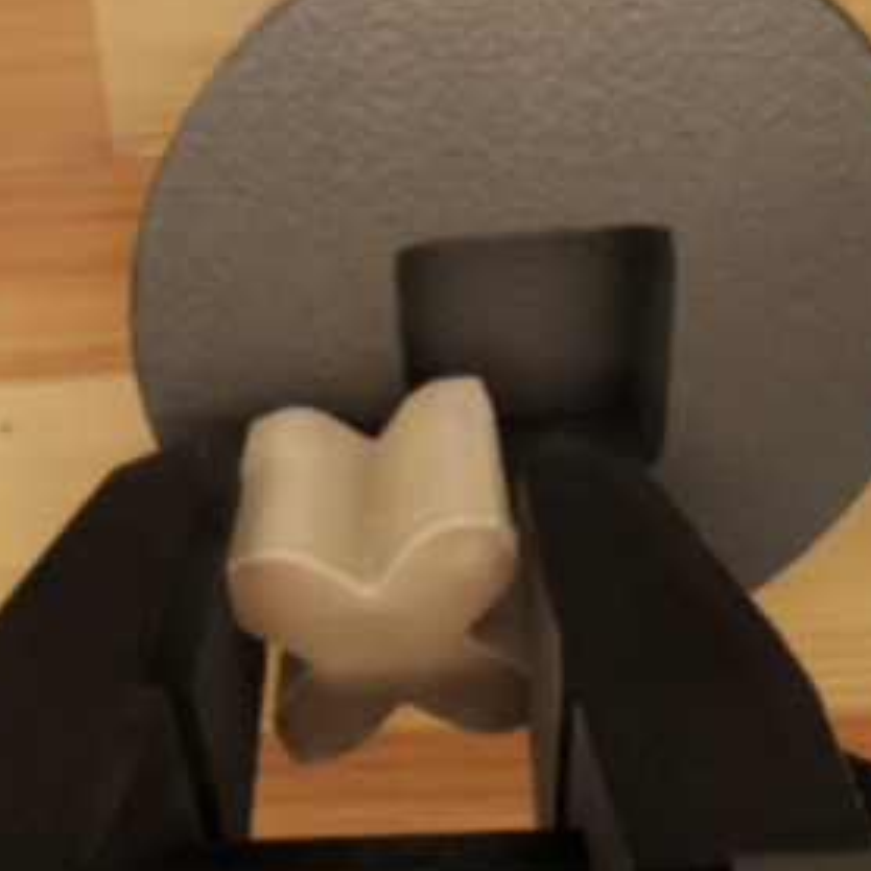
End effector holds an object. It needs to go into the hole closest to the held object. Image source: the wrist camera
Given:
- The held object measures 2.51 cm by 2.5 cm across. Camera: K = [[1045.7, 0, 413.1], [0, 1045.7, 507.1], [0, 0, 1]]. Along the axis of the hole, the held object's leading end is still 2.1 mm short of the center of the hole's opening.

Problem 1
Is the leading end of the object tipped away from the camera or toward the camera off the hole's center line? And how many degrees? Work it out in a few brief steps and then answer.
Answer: Leading end at [389, 490]
20 mm back along its center line: [388, 610]
If it were straight, that would be at [388, 606]
The difference has a component of 4.5 px away from the camera
At about 8.7 px/mm, that's 4.5 / 8.7 = 0.5 mm
Its tail end leans asin(0.5 / 20) = 1° that way, so its leading end points toward the camera
So: 1° toward
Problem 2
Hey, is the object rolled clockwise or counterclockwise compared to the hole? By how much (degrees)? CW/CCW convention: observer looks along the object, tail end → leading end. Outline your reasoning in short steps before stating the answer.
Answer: Across its leading end, its midline runs from [276, 511] to [505, 470]
Matched to the hole, that would run from [272, 498] to [506, 483]
So it's rolled about 8° counterclockwise
So: 8° counterclockwise
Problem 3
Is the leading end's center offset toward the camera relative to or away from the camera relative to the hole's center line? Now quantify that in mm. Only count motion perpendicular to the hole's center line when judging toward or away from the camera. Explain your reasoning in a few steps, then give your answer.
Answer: Leading end at [389, 490], hole at [535, 363]
Gap along the axis ≈ 2.1 mm
Pushed straight in, it lands at [389, 480]
Its miss has a component of 98.2 px away from the camera
Scale that way ≈ 8.37 px/mm
Offset = 98.2 / 8.37 = 11.7 mm
So: 11.7 mm away
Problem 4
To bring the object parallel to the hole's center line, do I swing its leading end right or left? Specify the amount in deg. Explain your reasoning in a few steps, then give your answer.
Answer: Leading end at [389, 490]
20 mm back along its center line: [388, 610]
If it were straight, that would be at [388, 606]
The difference has a component of 1.3 px left
At about 10.92 px/mm, that's 1.3 / 10.92 = 0.1 mm
Its tail end leans asin(0.1 / 20) = 0° that way
So: 0°
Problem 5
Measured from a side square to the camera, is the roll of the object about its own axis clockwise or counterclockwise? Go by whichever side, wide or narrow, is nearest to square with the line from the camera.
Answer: counterclockwise
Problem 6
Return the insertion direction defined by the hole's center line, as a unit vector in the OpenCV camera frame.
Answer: [-0.02, -0.54, 0.84]
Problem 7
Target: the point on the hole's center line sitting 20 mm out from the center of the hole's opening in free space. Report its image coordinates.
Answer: [562, 462]
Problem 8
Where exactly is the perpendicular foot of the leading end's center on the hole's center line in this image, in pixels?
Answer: [537, 372]
